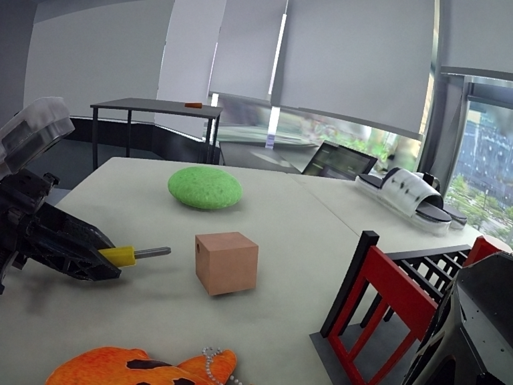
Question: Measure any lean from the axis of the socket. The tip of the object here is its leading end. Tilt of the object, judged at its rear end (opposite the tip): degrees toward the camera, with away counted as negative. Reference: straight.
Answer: -8°

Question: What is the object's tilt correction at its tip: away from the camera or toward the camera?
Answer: The tip needs 8° away from the camera.

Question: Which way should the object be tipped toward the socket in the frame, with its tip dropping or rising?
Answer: dropping

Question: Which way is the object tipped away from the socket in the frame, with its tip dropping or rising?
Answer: rising

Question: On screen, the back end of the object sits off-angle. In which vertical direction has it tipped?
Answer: Down
